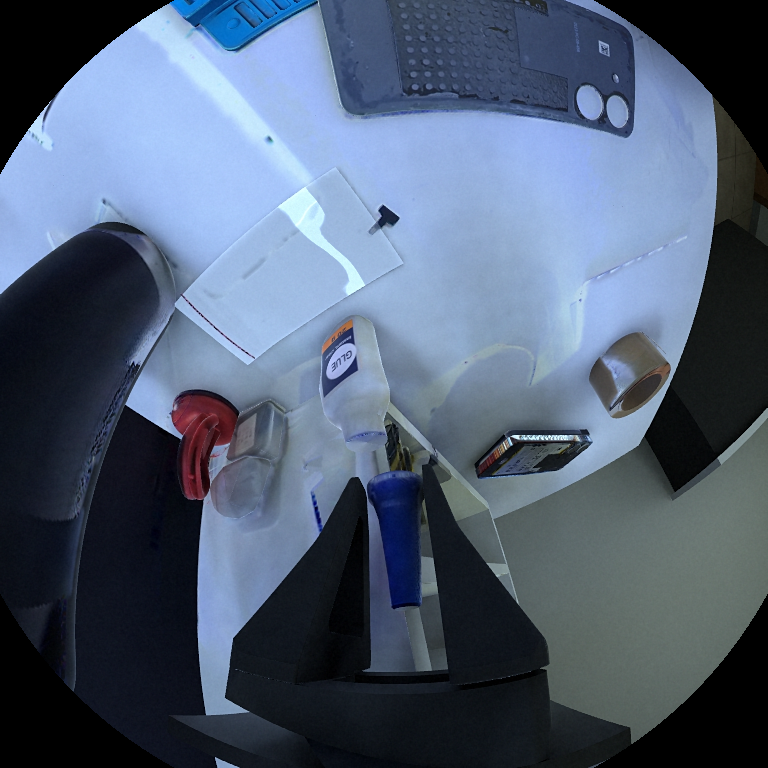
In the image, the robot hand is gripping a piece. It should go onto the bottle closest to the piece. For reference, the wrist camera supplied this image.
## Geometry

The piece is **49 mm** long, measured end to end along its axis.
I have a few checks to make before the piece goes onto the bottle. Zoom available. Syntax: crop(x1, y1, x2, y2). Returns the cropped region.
crop(240, 380, 510, 650)
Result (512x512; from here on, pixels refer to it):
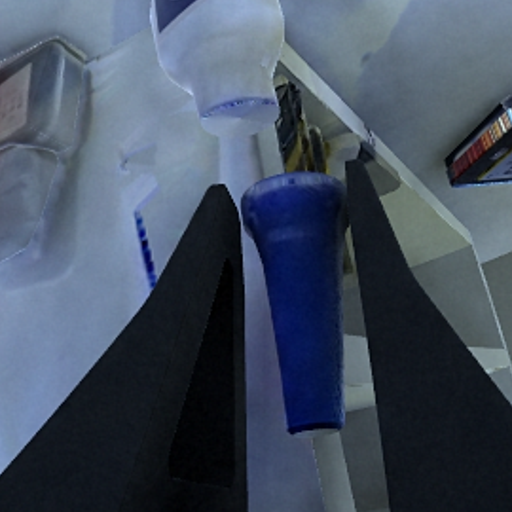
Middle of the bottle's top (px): x=240, y=118
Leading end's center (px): x=294, y=199
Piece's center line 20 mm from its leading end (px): x=304, y=285
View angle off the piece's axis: 57 degrees
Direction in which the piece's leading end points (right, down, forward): [-0.07, -0.61, 0.79]
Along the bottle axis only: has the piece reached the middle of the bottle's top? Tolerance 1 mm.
No
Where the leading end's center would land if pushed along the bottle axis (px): x=279, y=119
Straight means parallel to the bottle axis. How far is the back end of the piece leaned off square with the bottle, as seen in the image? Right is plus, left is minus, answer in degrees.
-4°
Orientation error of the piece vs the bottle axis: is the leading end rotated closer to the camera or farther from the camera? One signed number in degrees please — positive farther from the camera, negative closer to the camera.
10
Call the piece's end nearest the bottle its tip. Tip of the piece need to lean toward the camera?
Yes
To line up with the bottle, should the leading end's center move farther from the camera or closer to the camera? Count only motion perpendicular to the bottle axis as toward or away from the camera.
Closer
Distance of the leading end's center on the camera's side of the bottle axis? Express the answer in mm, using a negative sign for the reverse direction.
-3.2
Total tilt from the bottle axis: 11 degrees
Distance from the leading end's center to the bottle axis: 9.2 mm
